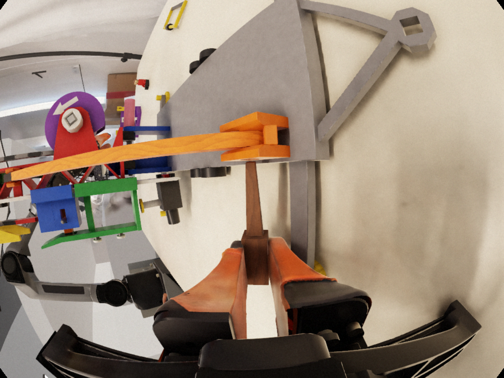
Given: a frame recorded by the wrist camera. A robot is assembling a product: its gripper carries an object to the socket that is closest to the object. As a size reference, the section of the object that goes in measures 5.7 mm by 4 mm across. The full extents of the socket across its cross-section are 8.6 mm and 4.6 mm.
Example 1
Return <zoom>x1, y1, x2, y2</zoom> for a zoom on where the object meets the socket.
<zoom>200, 130, 300, 230</zoom>
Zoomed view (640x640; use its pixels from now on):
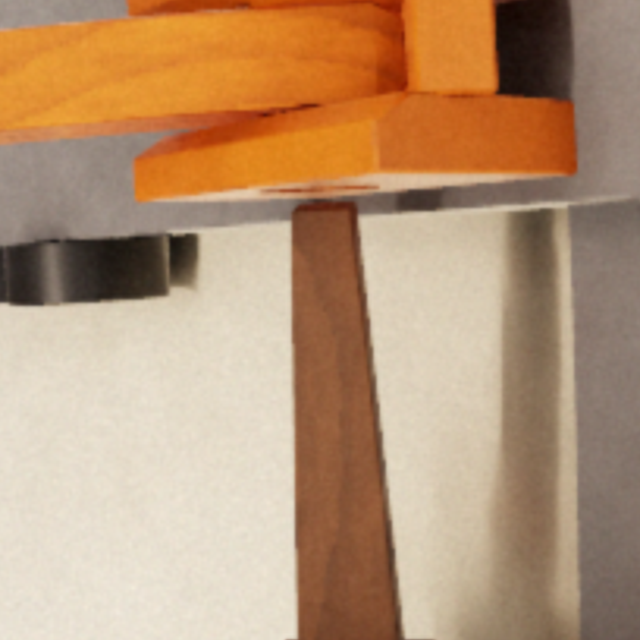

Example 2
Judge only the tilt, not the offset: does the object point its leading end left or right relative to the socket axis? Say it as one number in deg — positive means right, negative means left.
0

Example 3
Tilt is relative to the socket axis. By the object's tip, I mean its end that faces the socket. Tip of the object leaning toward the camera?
Yes

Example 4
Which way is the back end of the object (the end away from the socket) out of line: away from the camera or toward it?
Away from the camera

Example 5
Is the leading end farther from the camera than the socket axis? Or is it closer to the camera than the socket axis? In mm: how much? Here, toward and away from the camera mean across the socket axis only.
Hard to tell from this view: probably between 19.0 mm closer and 4.0 mm farther. I'd look again from closer, or from another side.
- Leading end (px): (323, 205)
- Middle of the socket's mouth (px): (318, 188)
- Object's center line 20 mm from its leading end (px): (339, 449)
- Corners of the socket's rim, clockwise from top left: (261, 190), (373, 182), (372, 185), (265, 193)
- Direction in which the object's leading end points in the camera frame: [-0.06, -0.97, -0.25]
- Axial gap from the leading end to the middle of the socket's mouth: 1.5 mm
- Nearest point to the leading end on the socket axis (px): (319, 206)
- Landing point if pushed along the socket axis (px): (322, 186)
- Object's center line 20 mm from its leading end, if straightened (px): (340, 457)
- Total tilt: 9 degrees
